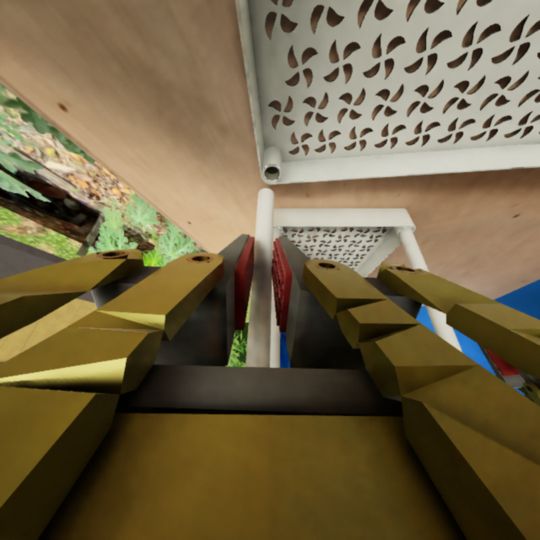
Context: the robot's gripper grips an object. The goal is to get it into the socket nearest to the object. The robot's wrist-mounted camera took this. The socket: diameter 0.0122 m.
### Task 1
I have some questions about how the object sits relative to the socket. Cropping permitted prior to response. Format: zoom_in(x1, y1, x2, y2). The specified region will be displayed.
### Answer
zoom_in(210, 130, 310, 230)
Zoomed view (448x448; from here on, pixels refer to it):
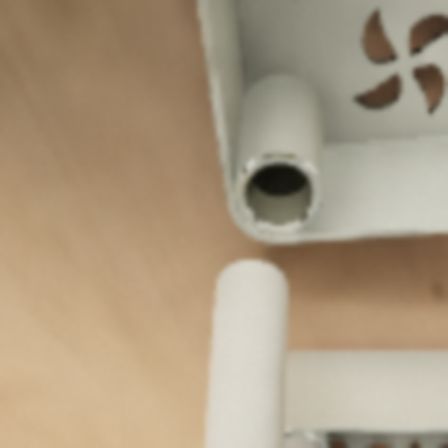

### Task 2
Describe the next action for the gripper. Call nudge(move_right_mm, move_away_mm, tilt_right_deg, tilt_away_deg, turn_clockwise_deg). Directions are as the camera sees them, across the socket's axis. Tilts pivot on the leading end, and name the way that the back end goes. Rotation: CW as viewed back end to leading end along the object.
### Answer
nudge(4.2, 0.0, 0, -3, 0)

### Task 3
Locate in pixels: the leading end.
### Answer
(252, 287)

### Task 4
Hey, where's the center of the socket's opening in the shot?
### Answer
(279, 196)

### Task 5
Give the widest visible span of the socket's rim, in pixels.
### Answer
68 px

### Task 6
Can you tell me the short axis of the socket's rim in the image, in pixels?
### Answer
62 px

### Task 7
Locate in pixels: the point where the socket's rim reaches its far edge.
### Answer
(277, 227)

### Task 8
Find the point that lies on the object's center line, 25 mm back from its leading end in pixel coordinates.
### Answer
(246, 405)

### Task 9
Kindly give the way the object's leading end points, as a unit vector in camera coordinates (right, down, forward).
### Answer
[0.03, -0.91, 0.41]

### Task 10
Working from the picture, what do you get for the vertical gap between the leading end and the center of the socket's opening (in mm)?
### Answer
24 mm

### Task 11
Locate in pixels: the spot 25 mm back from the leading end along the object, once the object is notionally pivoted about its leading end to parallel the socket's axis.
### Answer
(247, 399)

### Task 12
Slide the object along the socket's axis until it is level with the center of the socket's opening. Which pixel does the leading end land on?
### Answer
(256, 196)
